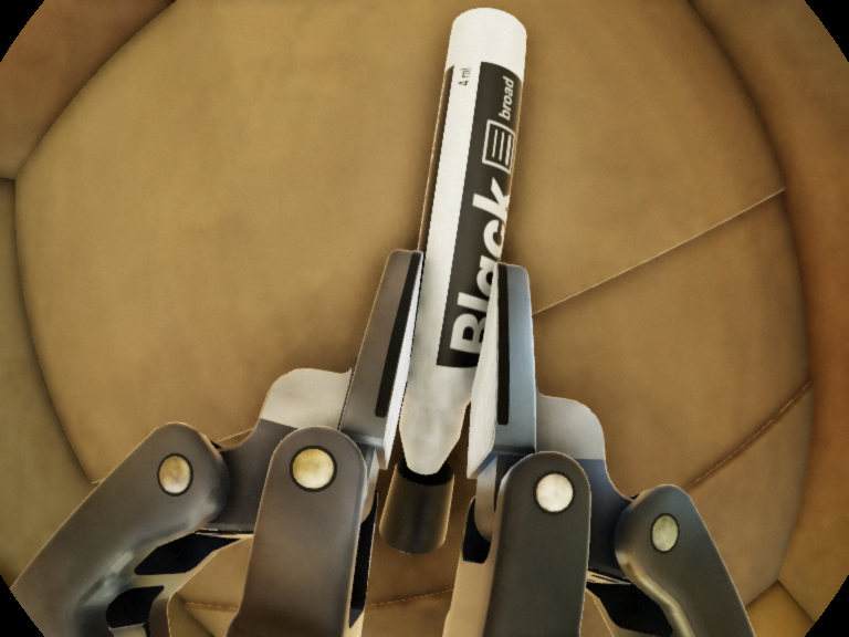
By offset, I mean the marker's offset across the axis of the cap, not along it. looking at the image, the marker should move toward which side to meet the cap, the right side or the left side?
the right side
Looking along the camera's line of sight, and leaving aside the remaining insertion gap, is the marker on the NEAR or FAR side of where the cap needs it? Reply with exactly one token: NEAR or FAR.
NEAR
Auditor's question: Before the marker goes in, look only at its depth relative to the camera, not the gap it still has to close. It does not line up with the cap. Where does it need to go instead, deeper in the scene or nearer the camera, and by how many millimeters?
Deeper in the scene, 2.6 mm
